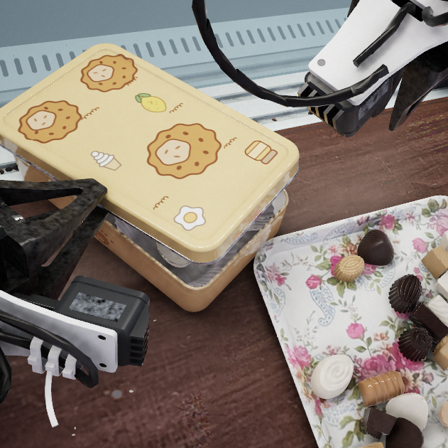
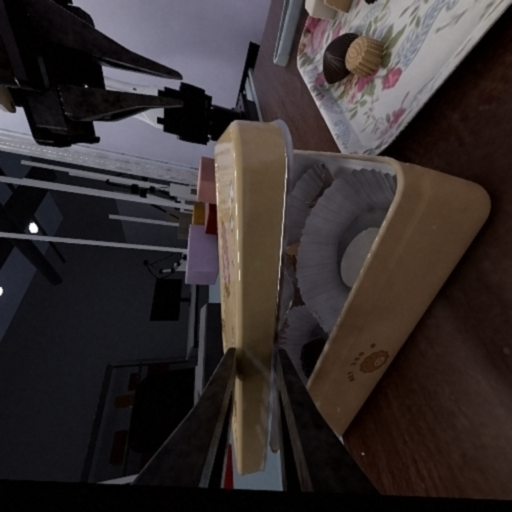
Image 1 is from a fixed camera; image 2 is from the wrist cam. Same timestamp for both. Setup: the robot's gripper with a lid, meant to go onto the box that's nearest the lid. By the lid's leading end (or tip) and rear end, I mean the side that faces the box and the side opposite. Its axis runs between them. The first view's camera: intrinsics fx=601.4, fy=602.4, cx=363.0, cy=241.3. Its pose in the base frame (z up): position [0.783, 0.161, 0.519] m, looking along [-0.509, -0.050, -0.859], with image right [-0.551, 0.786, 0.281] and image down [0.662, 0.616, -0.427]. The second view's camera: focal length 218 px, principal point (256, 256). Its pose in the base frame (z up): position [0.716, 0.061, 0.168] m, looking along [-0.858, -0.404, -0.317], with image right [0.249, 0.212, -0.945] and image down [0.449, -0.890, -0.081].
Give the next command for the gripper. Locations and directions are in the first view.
Swing the lid's rear end 6° right and 9° towards the camera, pivoting on its leading end. Turn it 3° clockwise, as seen from its rear end. Shift the lid 1 mm right and 1 mm towards the camera. Then guide it straight on.
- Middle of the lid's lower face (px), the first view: (152, 151)
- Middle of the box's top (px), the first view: (154, 168)
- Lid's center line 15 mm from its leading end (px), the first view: (149, 137)
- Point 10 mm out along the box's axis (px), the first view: (154, 160)
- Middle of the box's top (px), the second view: (279, 294)
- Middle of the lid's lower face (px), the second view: (249, 295)
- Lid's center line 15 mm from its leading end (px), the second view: (227, 298)
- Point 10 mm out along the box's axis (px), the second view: (266, 294)
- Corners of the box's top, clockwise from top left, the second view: (285, 148), (418, 157), (272, 463), (240, 333)
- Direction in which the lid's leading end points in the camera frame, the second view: [0.98, -0.06, 0.21]
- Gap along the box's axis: 22 mm
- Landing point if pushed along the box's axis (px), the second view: (278, 296)
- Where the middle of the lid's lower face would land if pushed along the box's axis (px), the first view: (153, 166)
